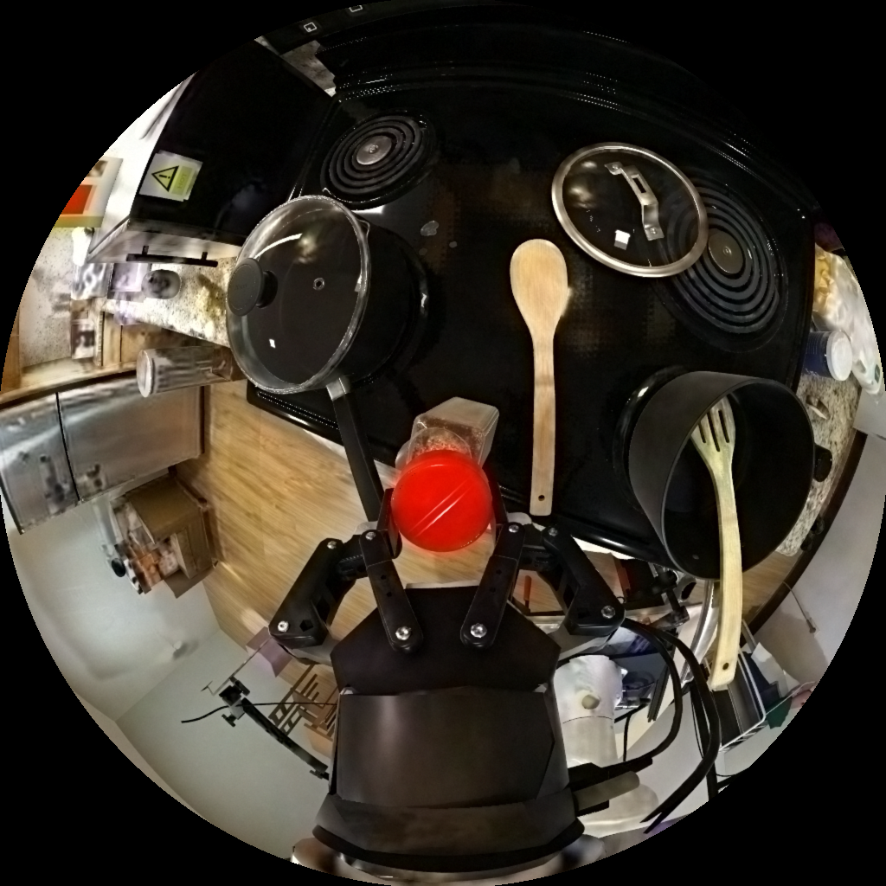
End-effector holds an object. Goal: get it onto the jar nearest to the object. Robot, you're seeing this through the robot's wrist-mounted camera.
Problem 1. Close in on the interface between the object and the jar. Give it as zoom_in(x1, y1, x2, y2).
zoom_in(370, 430, 570, 630)
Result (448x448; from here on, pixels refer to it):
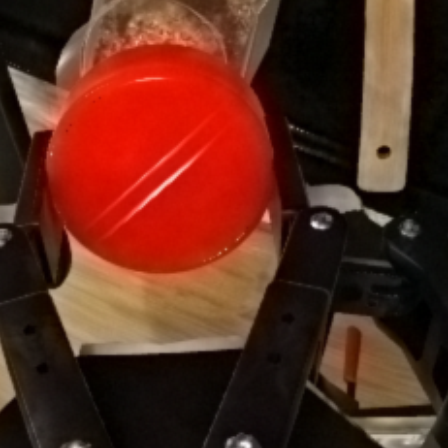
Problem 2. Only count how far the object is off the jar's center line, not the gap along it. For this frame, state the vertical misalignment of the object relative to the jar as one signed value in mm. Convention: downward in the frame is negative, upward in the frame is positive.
-3.3 mm
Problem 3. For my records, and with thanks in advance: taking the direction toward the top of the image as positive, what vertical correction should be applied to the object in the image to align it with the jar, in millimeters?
+3.3 mm
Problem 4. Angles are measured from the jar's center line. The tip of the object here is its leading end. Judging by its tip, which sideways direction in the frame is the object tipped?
Left
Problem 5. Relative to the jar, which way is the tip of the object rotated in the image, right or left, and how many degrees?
Left, 16 degrees
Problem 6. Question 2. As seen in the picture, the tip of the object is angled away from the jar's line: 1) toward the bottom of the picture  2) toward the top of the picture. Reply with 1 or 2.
1
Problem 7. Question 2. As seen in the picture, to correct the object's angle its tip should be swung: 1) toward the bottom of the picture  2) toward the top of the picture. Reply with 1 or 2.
2
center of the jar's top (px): (130, 93)
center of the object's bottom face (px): (162, 145)
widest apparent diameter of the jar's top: 165 px
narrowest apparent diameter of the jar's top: 144 px
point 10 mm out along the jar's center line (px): (118, 105)
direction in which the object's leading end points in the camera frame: [0.03, -0.22, 0.97]
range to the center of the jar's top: 21.1 cm
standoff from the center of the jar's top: 25.2 mm
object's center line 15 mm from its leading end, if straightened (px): (144, 170)
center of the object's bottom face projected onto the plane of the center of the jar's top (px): (186, 110)
